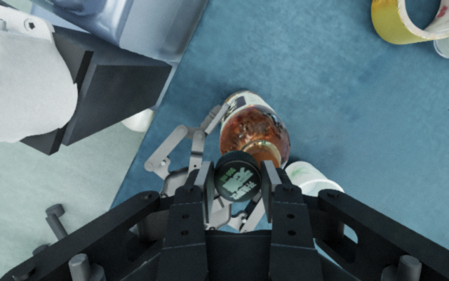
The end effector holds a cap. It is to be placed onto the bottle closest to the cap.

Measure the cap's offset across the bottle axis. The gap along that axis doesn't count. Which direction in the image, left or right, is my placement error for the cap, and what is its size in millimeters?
Left, 16.8 mm
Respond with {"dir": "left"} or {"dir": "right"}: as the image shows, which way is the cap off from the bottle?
{"dir": "left"}
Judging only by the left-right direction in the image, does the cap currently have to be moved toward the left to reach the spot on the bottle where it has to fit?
No
